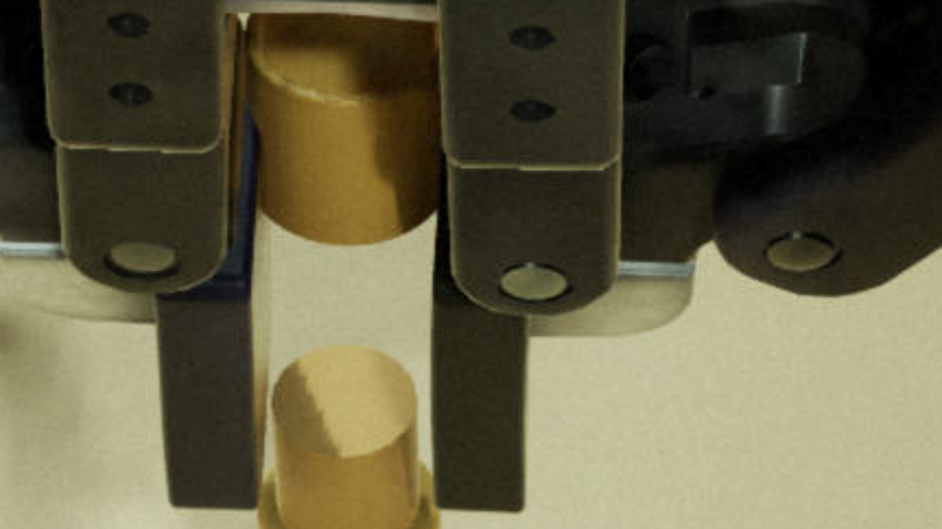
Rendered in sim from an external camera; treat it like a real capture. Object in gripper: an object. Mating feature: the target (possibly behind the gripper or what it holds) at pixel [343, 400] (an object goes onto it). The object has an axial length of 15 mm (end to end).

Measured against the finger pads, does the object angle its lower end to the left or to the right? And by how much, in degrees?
0°

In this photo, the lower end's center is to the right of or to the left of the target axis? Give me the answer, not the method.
Right

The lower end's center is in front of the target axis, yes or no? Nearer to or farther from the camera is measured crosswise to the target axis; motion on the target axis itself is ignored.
Yes

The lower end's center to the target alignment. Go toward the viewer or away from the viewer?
Away

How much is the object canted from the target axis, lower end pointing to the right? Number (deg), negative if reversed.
-2

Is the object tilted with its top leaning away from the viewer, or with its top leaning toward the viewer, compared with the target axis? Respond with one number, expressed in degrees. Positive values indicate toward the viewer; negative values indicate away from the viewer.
-3

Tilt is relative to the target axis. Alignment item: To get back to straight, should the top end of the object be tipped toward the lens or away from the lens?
The top end should be tipped 3° toward the lens.

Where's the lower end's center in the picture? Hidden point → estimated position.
x=349, y=176

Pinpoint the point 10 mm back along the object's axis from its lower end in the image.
x=348, y=81

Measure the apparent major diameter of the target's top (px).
145 px

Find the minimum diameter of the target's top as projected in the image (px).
110 px

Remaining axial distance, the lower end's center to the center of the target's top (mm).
28.7 mm

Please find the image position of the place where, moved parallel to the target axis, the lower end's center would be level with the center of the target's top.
x=359, y=416

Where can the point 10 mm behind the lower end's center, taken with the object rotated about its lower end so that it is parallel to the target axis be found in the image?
x=345, y=86
